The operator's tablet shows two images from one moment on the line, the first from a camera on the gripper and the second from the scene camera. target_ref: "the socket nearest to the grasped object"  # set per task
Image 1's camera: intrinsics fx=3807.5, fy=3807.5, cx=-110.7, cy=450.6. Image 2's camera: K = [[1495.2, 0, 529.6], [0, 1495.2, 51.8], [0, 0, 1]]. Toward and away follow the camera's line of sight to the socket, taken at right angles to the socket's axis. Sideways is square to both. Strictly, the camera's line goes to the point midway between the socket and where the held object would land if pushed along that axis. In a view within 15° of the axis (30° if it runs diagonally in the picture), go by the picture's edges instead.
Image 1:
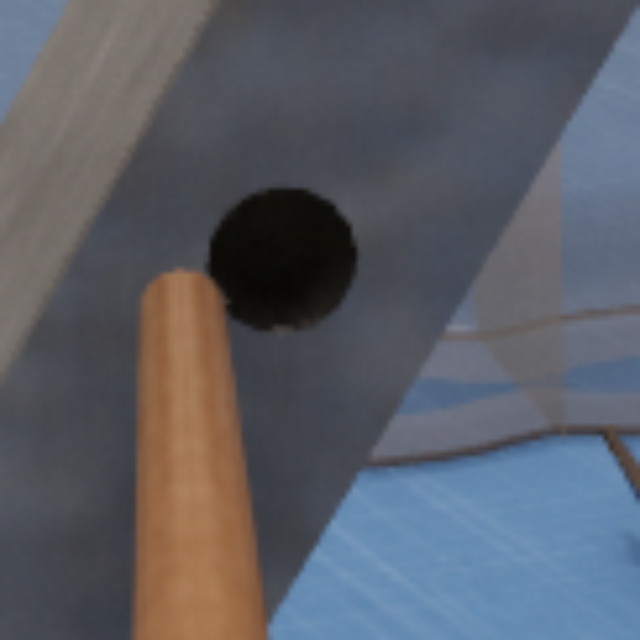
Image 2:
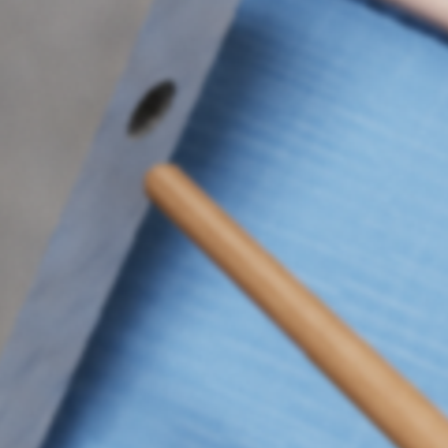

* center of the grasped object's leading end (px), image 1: (181, 301)
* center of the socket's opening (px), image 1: (282, 261)
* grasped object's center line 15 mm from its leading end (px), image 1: (189, 438)
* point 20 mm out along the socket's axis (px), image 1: (360, 380)
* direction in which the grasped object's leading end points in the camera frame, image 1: [0.05, -0.40, 0.91]
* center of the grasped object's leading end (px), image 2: (152, 172)
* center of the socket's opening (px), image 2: (151, 110)
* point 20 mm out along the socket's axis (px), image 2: (321, 224)
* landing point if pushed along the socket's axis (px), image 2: (113, 146)
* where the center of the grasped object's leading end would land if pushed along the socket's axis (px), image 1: (167, 275)

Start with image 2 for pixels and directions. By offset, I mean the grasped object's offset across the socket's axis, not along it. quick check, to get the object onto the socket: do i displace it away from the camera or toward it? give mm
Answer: away from the camera, 2.2 mm

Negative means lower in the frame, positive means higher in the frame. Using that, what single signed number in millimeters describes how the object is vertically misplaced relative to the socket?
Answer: -4.7 mm

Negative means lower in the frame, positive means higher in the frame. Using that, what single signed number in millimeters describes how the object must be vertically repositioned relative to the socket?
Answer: +4.7 mm

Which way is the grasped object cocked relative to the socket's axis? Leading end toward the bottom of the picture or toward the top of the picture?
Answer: up

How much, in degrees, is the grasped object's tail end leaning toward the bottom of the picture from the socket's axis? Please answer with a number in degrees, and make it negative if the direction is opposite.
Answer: 9
